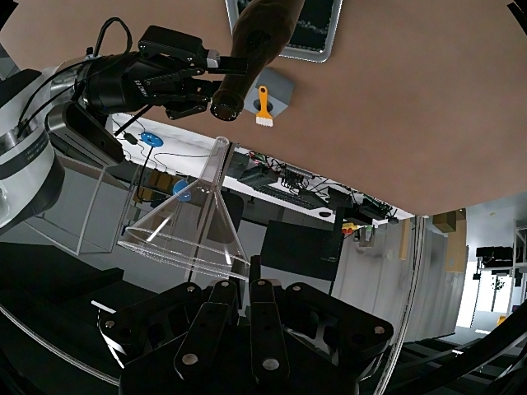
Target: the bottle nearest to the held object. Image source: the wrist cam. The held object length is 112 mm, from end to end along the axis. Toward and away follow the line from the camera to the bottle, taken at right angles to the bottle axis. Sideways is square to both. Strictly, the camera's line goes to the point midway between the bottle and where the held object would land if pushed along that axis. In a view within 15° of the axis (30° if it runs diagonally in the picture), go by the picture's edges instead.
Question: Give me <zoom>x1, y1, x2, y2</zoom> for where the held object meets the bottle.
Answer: <zoom>170, 80, 280, 190</zoom>
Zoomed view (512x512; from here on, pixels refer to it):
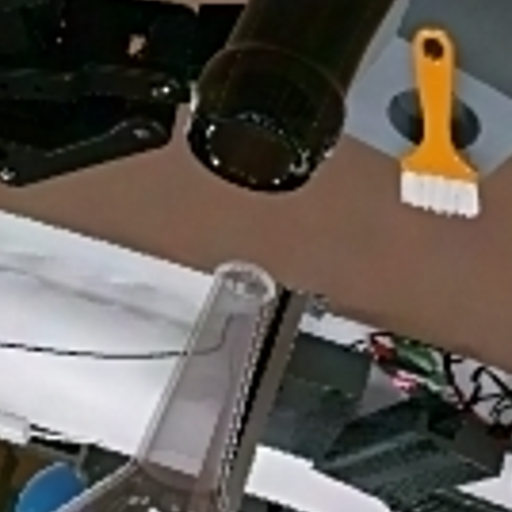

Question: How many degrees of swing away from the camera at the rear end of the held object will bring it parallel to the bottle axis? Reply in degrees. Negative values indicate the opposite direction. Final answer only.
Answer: 10

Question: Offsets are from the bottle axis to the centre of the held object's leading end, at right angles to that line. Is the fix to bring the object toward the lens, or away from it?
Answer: Away from the lens, 6 mm.

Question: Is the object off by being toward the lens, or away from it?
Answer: Toward the lens, 6 mm.
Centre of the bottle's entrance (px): (249, 154)
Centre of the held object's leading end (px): (245, 280)
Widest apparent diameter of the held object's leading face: 64 px
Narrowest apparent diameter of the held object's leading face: 38 px
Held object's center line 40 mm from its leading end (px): (182, 457)
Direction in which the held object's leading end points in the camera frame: [0.18, -0.89, 0.41]
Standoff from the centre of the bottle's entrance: 31 mm
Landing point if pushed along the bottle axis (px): (294, 156)
